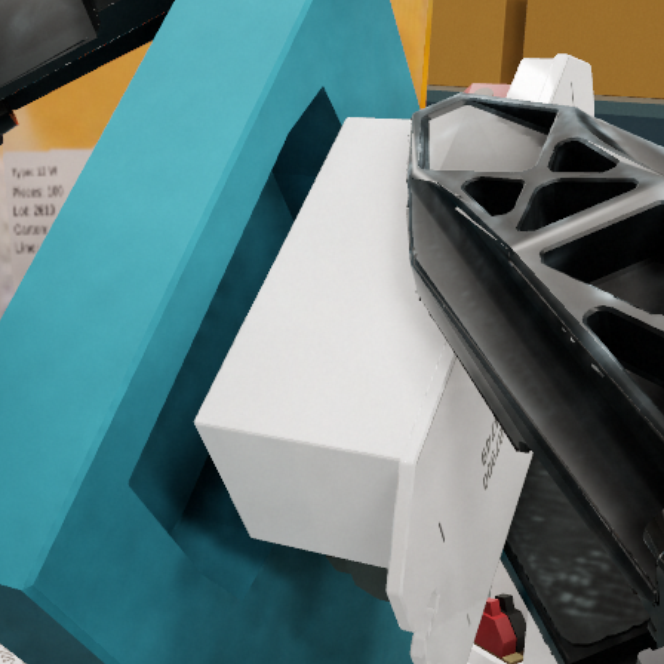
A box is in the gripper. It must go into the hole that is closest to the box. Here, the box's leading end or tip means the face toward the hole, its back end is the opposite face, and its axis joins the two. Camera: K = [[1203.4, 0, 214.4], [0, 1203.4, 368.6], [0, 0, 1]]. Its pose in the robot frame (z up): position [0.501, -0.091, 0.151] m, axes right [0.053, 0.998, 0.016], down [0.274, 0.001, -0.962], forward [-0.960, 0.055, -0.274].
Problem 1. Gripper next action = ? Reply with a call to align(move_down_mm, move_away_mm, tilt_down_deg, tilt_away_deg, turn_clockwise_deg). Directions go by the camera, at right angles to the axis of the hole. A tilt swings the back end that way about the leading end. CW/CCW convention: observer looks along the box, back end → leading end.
align(3.5, -4.9, 1, 0, -6)

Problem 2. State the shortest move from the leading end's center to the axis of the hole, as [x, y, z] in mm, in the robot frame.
[4.7, -3.0, -2.1]

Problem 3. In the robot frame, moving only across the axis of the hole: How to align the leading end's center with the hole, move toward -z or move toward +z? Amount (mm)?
-z, 2.1 mm

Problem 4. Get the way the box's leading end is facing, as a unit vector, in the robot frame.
[-0.53, -0.85, -0.02]

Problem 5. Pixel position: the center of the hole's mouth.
(283,344)

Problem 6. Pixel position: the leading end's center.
(328,324)

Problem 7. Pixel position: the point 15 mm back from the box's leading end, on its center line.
(436,337)

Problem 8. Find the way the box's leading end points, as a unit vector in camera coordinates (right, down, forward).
[-0.87, -0.13, 0.47]

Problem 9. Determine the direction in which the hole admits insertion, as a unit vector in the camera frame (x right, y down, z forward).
[-0.87, -0.15, 0.47]

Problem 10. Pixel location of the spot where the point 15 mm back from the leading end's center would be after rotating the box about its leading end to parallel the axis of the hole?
(436,339)

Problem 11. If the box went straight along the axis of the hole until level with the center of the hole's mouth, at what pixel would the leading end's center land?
(302,320)

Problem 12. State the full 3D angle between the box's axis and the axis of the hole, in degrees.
1°
